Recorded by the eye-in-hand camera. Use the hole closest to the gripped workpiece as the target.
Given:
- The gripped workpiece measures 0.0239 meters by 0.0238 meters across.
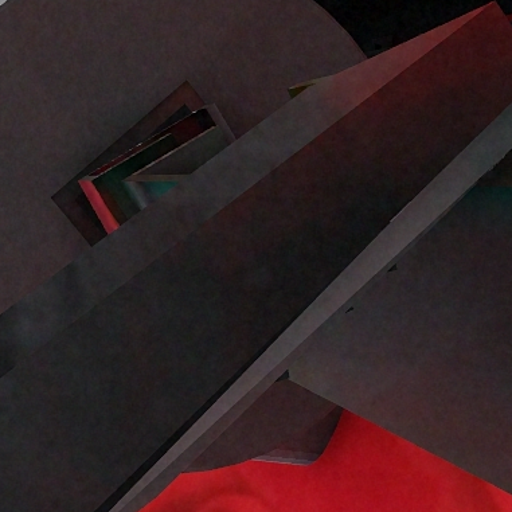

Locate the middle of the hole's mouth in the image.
(177, 209)
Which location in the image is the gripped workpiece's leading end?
(177, 207)
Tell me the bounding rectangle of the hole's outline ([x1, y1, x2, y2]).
[74, 103, 276, 315]
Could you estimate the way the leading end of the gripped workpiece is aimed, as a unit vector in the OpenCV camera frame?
[-0.12, -0.13, 0.98]
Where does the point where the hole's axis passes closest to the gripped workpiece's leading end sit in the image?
(186, 206)
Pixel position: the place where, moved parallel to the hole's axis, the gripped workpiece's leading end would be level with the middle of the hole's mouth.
(168, 210)
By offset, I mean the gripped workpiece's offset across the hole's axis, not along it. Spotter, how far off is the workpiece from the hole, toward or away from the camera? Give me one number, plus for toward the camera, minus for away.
+1.6 mm
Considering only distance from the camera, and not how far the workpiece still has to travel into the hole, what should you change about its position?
Move it farther from the camera
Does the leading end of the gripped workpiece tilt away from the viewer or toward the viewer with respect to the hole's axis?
Away
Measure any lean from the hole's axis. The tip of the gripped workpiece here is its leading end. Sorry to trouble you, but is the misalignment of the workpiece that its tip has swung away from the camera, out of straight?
Yes
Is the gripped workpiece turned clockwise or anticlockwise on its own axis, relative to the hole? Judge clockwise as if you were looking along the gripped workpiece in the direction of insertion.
Clockwise
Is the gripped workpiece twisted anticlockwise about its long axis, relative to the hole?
No
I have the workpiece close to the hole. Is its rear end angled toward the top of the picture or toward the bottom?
Bottom
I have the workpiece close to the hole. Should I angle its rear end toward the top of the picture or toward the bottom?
Top
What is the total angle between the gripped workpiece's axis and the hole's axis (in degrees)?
9
